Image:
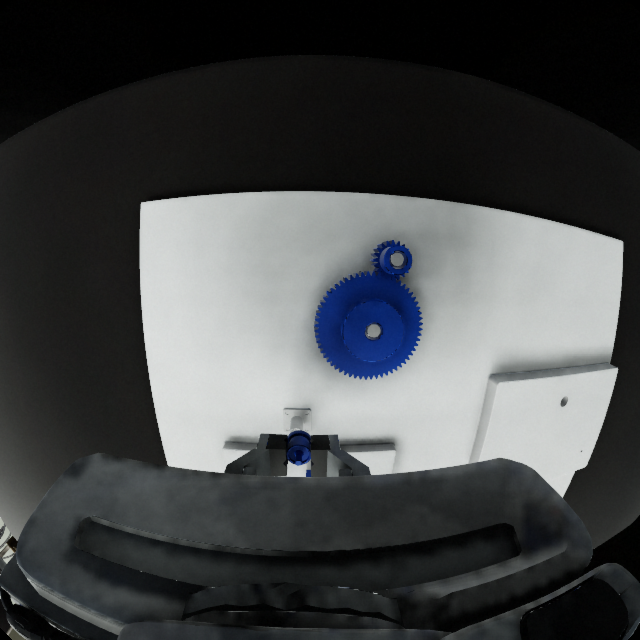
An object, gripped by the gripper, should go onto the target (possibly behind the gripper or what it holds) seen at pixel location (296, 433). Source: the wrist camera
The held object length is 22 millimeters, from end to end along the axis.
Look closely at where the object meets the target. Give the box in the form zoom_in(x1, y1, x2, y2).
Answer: zoom_in(250, 400, 350, 500)
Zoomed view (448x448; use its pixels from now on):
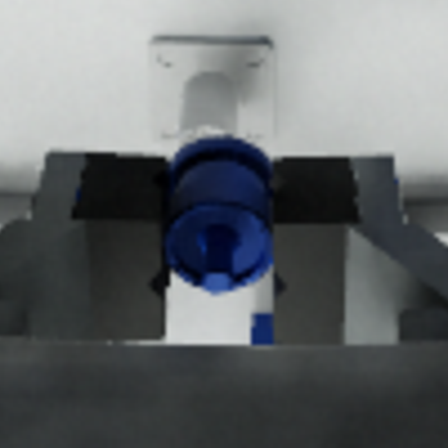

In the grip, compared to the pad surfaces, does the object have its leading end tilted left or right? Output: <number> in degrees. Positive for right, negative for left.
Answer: 0

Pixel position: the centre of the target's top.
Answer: x=206, y=151

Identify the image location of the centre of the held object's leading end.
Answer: x=221, y=182

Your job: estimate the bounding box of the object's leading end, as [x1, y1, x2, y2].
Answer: [164, 133, 279, 229]

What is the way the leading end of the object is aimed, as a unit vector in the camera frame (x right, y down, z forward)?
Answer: [-0.04, -0.16, 0.99]

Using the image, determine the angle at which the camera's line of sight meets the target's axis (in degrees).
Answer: 32°

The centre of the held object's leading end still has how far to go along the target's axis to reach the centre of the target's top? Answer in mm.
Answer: 9.7 mm

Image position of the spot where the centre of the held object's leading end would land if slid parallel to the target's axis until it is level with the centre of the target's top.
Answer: x=224, y=142

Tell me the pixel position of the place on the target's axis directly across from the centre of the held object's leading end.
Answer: x=202, y=191

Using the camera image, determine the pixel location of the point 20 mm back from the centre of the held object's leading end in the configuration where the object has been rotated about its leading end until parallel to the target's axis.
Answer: x=215, y=276
